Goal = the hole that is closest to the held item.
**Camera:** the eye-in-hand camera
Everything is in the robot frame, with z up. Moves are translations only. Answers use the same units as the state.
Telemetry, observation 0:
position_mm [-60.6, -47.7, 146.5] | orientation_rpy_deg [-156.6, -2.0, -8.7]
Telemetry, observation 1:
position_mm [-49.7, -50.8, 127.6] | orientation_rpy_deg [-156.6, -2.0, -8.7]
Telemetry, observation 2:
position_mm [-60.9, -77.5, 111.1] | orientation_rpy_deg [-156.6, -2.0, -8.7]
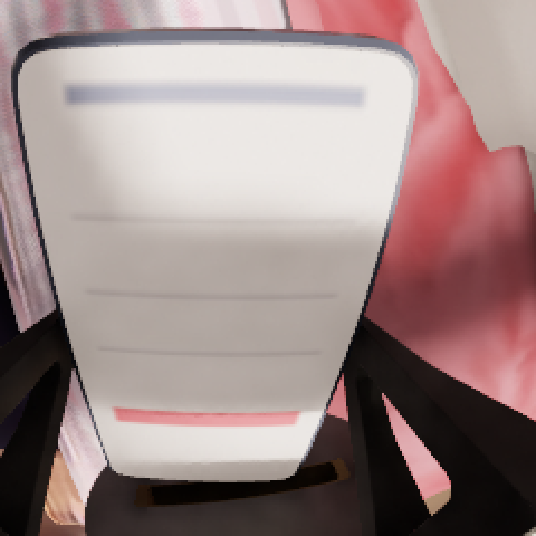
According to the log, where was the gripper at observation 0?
[-60.6, -47.7, 146.5]
